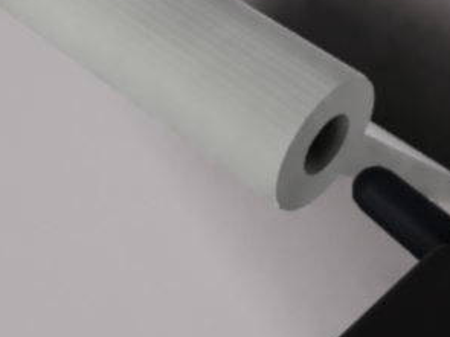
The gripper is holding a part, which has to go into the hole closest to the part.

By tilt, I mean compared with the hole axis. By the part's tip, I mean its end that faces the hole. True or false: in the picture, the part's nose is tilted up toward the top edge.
True

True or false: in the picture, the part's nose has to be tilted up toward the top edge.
False
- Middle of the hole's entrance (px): [326, 144]
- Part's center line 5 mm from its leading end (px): [405, 214]
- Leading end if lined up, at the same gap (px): [364, 169]
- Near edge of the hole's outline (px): [315, 137]
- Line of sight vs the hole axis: 68°
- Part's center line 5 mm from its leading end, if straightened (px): [408, 208]
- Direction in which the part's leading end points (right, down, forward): [-0.71, -0.56, 0.42]
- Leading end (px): [358, 176]
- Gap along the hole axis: 0.40 cm
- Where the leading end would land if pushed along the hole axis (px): [321, 151]
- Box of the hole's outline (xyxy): [303, 114, 349, 175]

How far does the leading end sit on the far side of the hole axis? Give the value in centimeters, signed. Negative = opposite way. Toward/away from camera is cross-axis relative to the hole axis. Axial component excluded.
-0.03

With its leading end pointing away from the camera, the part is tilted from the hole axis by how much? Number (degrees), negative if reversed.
-3
